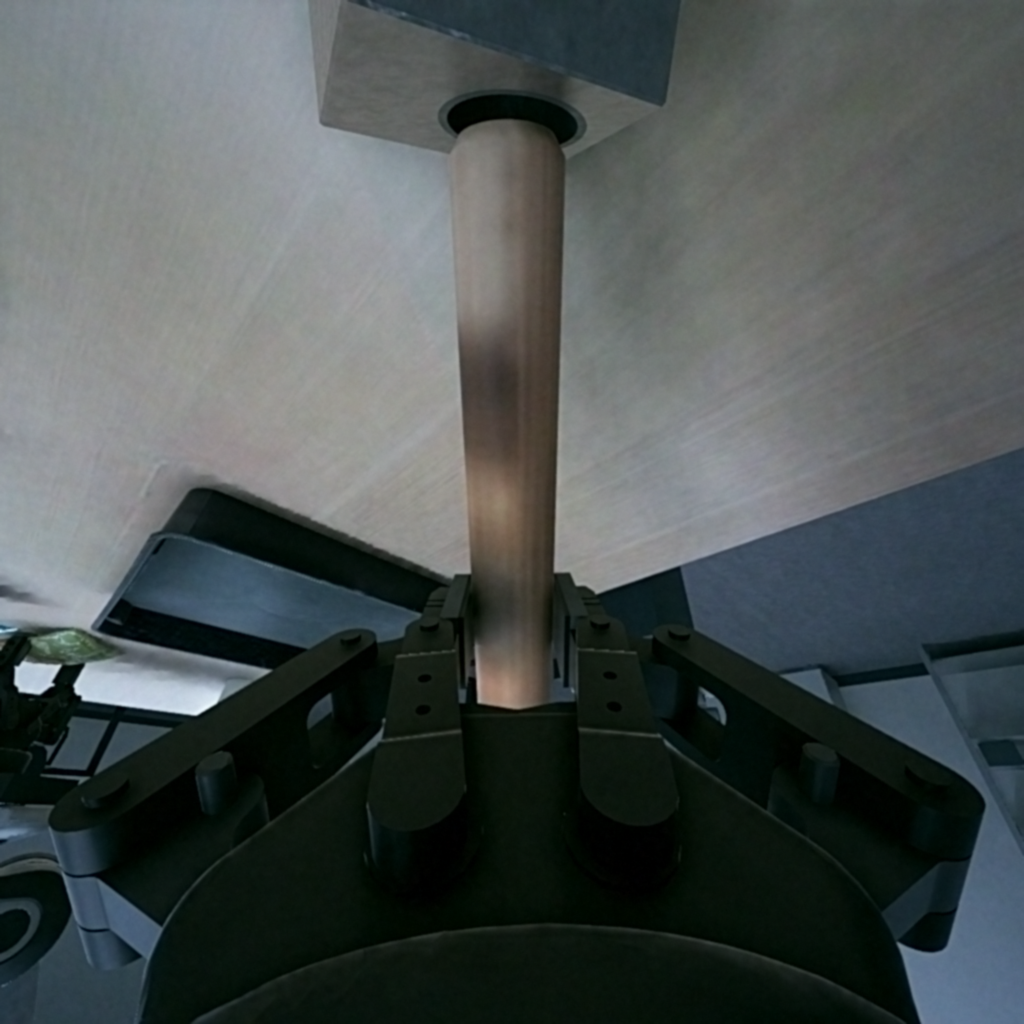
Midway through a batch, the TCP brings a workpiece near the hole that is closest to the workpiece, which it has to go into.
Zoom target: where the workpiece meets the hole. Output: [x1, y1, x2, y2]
[250, 90, 760, 600]
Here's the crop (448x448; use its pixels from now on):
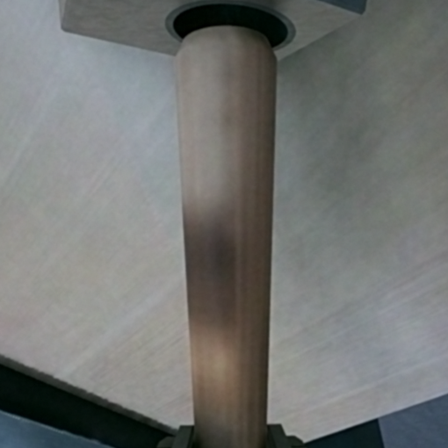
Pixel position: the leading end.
[225, 44]
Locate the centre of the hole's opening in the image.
[230, 31]
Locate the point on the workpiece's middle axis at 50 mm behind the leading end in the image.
[228, 247]
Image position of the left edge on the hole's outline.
[173, 27]
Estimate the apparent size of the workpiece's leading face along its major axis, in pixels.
93 px
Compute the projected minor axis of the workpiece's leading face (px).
37 px
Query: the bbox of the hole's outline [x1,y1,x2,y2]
[172, 3, 288, 53]
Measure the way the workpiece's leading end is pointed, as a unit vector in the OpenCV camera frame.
[-0.01, -0.92, -0.39]
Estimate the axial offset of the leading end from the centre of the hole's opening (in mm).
1.7 mm
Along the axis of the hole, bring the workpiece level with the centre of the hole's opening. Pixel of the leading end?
[225, 36]
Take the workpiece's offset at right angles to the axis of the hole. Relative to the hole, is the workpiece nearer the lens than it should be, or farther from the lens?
Farther
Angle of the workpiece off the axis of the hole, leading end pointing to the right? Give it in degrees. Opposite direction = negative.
-4
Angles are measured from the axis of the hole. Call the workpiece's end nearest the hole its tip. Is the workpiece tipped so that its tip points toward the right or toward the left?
Its tip points toward the left.
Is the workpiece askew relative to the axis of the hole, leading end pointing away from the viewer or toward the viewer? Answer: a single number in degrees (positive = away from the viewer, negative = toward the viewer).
0
